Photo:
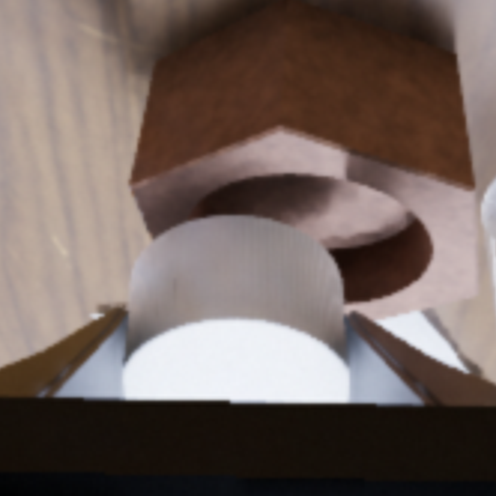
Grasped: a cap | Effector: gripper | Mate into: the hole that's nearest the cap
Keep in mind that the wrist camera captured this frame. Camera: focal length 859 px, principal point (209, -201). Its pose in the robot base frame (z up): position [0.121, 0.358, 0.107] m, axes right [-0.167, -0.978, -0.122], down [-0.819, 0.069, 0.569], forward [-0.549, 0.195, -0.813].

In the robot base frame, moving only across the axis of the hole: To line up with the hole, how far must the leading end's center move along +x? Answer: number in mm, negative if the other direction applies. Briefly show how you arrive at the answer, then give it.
Move right ≈ 12.0 mm, along [-0.16, -0.99, 0.00]
Move farther from the camera ≈ -6.1 mm, along [-0.99, 0.16, 0.00]
x: 12.0 × -0.16 + -6.1 × -0.99 = 4.1 mm
Final answer: 4.1

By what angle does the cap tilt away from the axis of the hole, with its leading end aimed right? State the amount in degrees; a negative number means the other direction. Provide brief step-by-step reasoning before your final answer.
Leading end at (235, 288)
10 mm back along its center line: (235, 345)
If it were straight, that would be at (229, 350)
The difference has a component of 5.9 px right
At about 6.09 px/mm, that's 5.9 / 6.09 = 1.0 mm
Its back end leans asin(1.0 / 10) = 6° that way, so its leading end points left
Final answer: -6

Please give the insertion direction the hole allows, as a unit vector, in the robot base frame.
[0.00, 0.00, -1.00]

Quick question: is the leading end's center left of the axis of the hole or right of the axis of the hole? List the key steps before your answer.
Leading end at (235, 288), hole at (307, 244)
Gap along the axis ≈ 5.9 mm
Pushed straight in, it lands at (238, 254)
Its miss has a component of 68.0 px left
Scale that way ≈ 5.67 px/mm
Offset = 68.0 / 5.67 = 12.0 mm
Final answer: left

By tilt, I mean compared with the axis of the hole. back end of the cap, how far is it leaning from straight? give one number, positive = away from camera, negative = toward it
-10°

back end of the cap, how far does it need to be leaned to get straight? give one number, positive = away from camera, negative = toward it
+10°

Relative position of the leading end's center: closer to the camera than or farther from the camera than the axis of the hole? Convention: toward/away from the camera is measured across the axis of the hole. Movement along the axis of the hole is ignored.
farther

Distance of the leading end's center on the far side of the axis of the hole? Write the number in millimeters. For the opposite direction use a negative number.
6.1

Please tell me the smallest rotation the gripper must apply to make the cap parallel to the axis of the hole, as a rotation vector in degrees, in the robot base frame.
[-7, -9, 0]

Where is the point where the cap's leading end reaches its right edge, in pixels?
(341, 291)

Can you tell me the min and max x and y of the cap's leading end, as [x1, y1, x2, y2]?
[130, 214, 341, 354]

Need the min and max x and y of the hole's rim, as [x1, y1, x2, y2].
[187, 173, 432, 304]

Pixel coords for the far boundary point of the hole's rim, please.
(301, 303)

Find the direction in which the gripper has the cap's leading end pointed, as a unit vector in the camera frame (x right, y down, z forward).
[0.03, -0.43, 0.90]
